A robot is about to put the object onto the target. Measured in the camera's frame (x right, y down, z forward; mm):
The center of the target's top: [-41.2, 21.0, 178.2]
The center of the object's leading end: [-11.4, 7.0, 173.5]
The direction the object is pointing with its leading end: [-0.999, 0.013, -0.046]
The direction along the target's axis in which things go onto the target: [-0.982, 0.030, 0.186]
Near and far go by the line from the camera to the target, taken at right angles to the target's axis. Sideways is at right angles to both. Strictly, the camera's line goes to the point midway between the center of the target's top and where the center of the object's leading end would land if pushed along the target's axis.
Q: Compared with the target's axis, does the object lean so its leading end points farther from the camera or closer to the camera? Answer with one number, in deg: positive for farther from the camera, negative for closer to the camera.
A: -13
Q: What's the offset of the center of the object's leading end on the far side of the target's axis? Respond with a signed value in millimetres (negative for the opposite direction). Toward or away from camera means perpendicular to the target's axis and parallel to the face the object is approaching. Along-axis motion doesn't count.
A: 0.0
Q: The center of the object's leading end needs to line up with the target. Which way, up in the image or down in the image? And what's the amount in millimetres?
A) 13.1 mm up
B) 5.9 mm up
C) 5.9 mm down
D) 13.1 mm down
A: D
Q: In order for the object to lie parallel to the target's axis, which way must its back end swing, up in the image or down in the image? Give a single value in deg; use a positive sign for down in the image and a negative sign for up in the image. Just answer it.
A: 0
